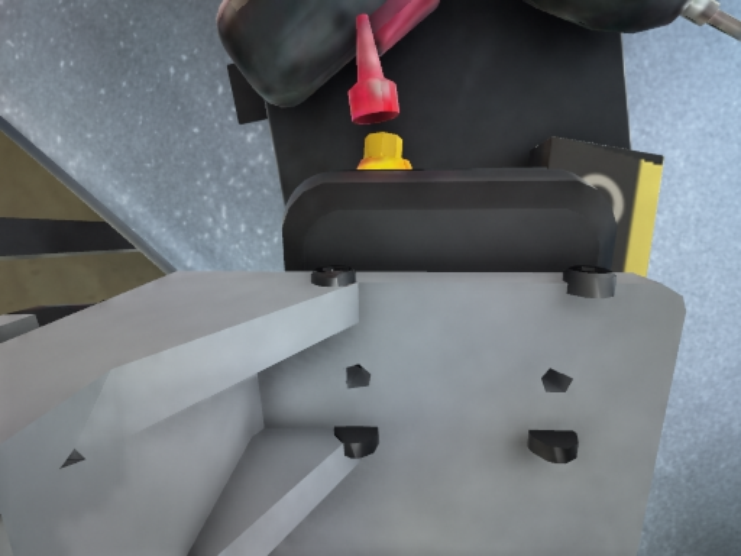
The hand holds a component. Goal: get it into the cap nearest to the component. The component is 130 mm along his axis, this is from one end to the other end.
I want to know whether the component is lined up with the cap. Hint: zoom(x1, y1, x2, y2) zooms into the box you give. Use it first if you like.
zoom(300, 80, 450, 230)
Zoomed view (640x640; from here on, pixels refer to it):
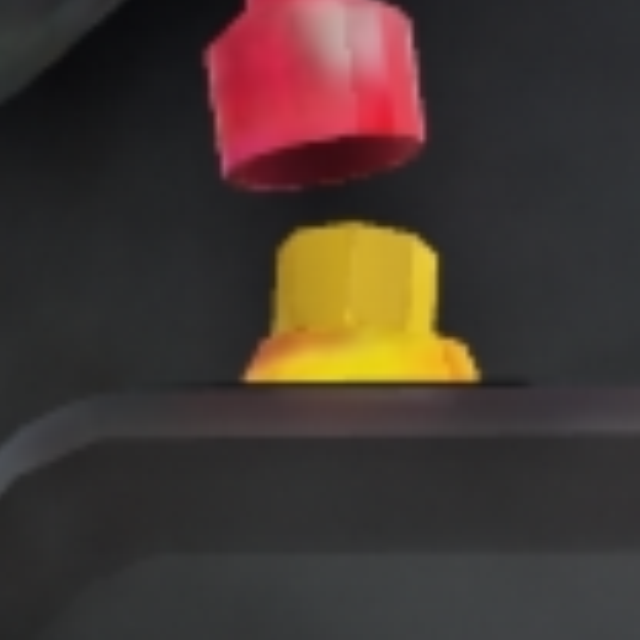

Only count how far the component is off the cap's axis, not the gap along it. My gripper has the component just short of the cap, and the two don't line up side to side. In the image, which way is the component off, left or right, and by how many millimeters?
Right, 2 mm

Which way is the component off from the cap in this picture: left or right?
right

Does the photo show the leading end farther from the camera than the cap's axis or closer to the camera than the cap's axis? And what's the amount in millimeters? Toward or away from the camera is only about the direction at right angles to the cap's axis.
Hard to tell from this view: somewhere between 7 mm closer and 5 mm farther. A closer look or another angle would help.

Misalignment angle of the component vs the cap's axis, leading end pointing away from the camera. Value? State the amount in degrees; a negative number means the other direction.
11

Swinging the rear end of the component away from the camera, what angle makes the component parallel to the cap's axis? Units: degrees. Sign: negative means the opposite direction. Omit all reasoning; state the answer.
11

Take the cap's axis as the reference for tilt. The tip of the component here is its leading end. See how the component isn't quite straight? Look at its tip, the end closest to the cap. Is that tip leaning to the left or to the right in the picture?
Right

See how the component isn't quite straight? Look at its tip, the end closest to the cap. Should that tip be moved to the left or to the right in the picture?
Left
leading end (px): (357, 254)
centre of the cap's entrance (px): (323, 160)
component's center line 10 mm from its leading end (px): (351, 357)
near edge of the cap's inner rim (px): (320, 139)
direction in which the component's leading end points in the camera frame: [0.05, -1.00, -0.01]
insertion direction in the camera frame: [-0.13, -0.97, -0.19]
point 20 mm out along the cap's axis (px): (348, 370)
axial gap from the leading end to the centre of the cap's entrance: 10 mm
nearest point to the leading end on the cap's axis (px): (335, 262)
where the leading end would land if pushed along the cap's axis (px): (345, 148)
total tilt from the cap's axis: 15 deg
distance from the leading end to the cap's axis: 4 mm
